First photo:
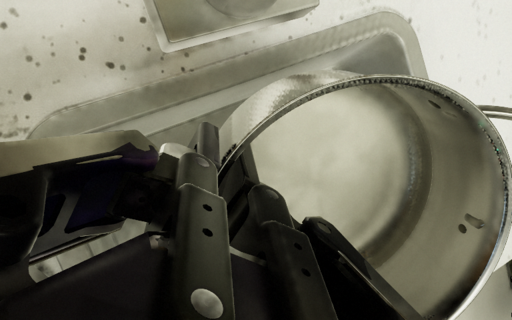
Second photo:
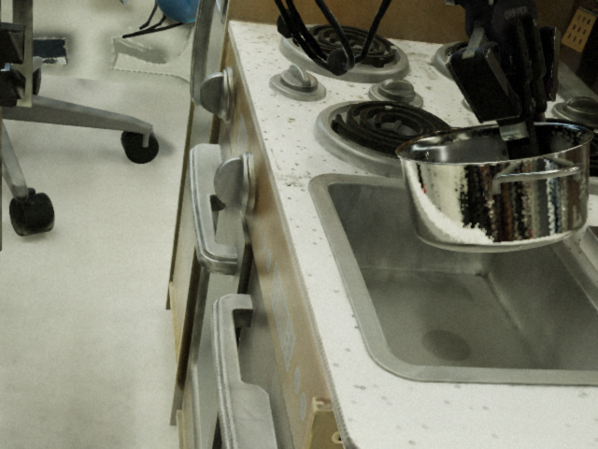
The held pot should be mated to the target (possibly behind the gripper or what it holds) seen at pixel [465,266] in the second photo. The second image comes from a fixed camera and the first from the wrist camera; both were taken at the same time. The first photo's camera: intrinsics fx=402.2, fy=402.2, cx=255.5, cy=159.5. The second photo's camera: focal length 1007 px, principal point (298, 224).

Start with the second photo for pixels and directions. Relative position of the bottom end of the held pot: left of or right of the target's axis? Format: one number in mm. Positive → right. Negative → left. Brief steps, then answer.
Leading end at (499, 231), target at (465, 266)
Gap along the axis ≈ 28.8 mm
Pushed straight in, it lands at (488, 266)
Its miss has a component of 22.6 px right
Scale that way ≈ 1.46 px/mm
Offset = 22.6 / 1.46 = 15.5 mm
Final answer: +15.5
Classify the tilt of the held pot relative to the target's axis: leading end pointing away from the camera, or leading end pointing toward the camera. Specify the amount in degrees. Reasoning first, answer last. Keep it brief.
If it were straight, the held pot would be seen about 64° from end-on
It's seen about 74° from end-on
Its tail end leans 74 - 64 = 10° away from the camera, so its leading end points toward the camera
Final answer: Toward, 10 degrees
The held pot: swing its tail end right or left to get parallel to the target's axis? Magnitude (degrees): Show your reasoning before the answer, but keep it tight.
Leading end at (499, 231)
50 mm back along its center line: (494, 159)
If it were straight, that would be at (519, 166)
The difference has a component of 25.9 px left
At about 1.53 px/mm, that's 25.9 / 1.53 = 16.9 mm
Its tail end leans asin(16.9 / 50) = 20° that way, so its leading end points right
Final answer: Right, 20 degrees
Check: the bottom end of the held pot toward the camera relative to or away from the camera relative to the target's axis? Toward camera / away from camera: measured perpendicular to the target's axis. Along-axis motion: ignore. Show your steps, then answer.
The second photo: leading end at (499, 231), target at (465, 266)
The first photo: leading end at (311, 181), target at (297, 204)
Let g be the gap along the axis, d the offset away from the second photo's camera, and s the offset to the right in the second photo
s ≈ 15.4 mm
In the second photo it looks 29.2 mm out along the axis: 0.88 g + 0.48 d - 0.01 s = 29.2
In the first photo it looks 4.6 mm out along the axis: 0.49 g - 0.86 d - 0.15 s = 4.6
Solving: g = 28.8 mm, d = 8.4 mm
Final answer: Away
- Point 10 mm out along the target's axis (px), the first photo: (305, 206)
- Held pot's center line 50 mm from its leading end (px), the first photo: (350, 229)
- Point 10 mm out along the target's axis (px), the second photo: (468, 253)
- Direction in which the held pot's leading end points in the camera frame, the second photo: [0.12, 0.96, 0.25]
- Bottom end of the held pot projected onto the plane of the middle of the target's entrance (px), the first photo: (286, 178)
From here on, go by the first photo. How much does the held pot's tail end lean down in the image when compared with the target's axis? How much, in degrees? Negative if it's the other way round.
+21
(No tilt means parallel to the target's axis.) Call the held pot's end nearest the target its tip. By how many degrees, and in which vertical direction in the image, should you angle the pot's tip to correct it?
21° down
